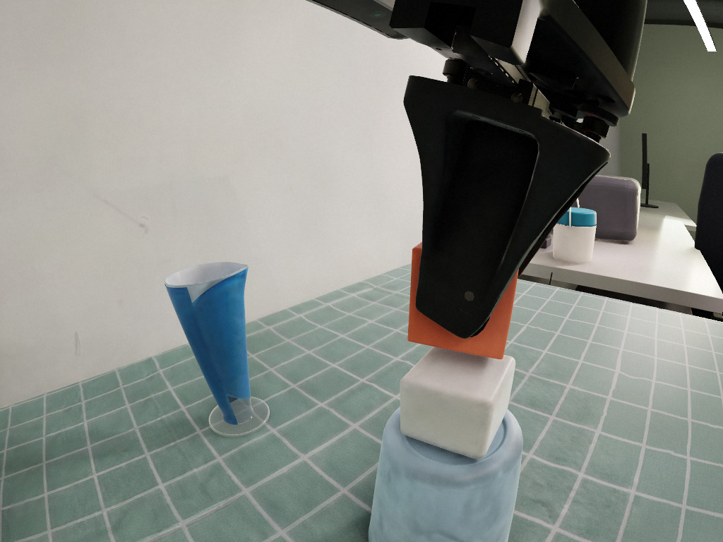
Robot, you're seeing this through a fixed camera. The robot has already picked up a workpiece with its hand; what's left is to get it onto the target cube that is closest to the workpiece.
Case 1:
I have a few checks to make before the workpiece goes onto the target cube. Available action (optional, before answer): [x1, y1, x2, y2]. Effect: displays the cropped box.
[360, 240, 560, 440]
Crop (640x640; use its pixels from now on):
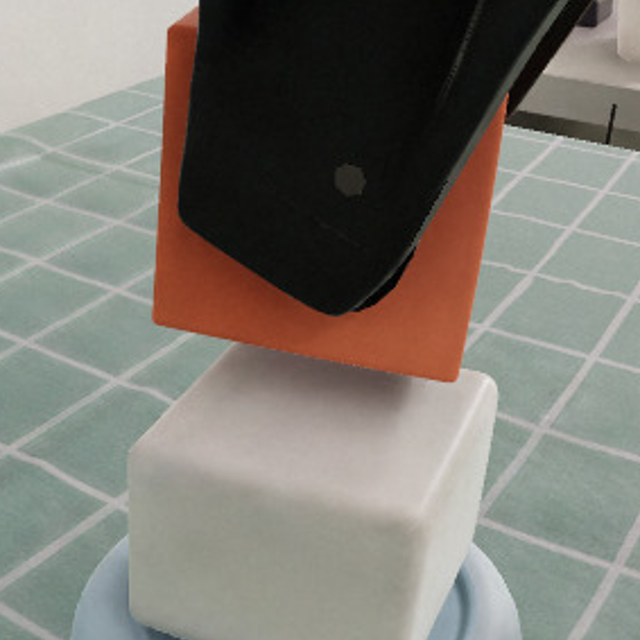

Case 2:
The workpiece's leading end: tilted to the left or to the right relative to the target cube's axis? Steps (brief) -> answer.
Leading end at (330,288)
10 mm back along its center line: (339,213)
If it were straight, that would be at (333,212)
The difference has a component of 5.6 px to the right
At about 8.32 px/mm, that's 5.6 / 8.32 = 0.7 mm
Its back end leans asin(0.7 / 10) = 4° that way, so its leading end points to the left
So: Left

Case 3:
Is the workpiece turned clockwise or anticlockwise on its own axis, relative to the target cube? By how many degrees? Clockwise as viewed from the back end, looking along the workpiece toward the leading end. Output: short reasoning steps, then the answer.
Across its leading end, its midline runs from (194,262) to (469,312)
Matched to the target cube, that would run from (203,253) to (465,323)
So it's rolled about 10° anticlockwise
So: Anticlockwise, 10°

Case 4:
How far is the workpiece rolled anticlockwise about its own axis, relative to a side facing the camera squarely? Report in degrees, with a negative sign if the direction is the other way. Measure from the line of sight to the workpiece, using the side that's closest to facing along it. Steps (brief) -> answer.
Across its leading end, its midline runs from (194,262) to (469,312)
Square to the camera, that would run from (190,270) to (469,304)
So it's rolled about 7° clockwise
So: -7

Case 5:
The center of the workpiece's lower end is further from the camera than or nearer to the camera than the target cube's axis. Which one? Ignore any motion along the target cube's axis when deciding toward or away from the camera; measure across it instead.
Further

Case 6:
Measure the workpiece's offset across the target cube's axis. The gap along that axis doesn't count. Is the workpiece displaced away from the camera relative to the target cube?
Yes
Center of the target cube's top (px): (325,408)
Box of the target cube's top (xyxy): [124, 316, 501, 528]
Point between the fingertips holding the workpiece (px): (323,188)
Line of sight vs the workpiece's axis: 63°
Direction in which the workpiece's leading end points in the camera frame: [0.00, 0.95, 0.32]
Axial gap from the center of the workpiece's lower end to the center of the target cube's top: 6.7 mm
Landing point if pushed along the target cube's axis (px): (327,336)
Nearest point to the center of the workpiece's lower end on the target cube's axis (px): (329,356)
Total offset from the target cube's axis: 16.6 mm
